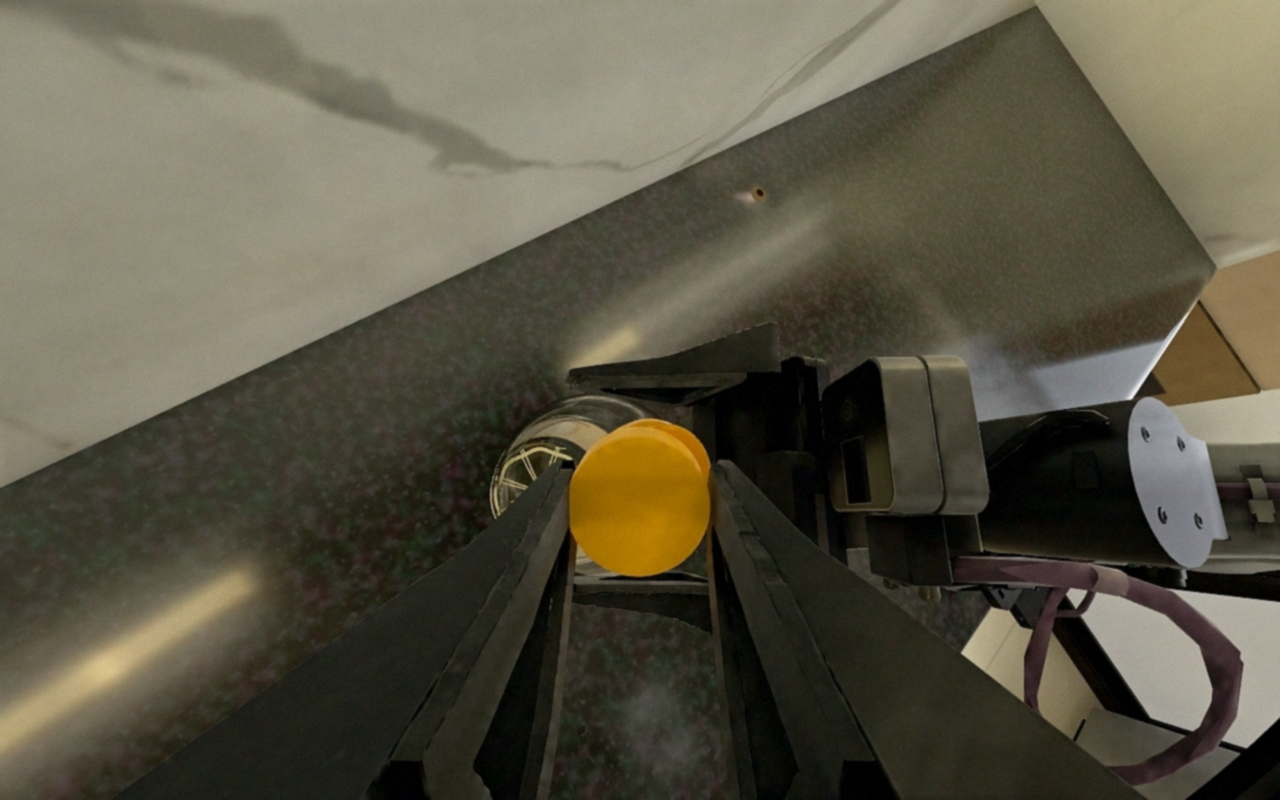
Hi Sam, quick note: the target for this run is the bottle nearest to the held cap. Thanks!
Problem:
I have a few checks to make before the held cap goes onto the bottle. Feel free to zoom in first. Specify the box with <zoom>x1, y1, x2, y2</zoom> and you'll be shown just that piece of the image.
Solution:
<zoom>490, 320, 830, 660</zoom>
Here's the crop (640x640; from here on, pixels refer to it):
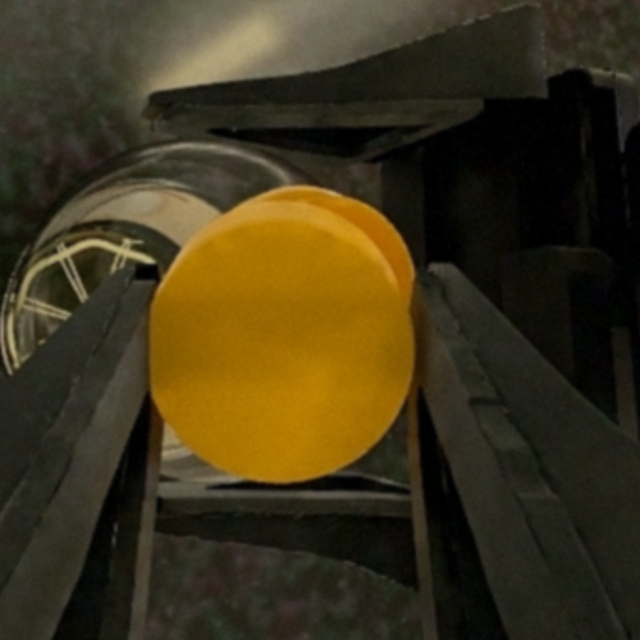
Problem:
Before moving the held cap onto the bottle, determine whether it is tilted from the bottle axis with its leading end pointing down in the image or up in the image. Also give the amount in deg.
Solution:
up, 14°
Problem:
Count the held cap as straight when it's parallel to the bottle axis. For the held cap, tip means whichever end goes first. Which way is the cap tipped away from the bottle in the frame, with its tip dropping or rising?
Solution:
rising
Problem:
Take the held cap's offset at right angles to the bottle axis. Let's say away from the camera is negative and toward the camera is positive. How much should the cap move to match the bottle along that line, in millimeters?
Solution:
-13 mm
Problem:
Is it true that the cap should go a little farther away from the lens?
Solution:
Yes
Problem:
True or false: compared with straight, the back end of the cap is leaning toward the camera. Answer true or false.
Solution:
true
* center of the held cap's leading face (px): (280,322)
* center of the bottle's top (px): (336,283)
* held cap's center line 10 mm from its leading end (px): (278,347)
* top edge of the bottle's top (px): (321,193)
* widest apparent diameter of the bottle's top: 185 px
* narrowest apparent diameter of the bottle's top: 167 px
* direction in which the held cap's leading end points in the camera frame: [0.01, -0.07, 1.00]
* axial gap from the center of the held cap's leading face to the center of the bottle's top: 12 mm
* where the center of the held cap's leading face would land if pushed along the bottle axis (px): (250,325)
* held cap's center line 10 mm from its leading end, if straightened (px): (309,319)
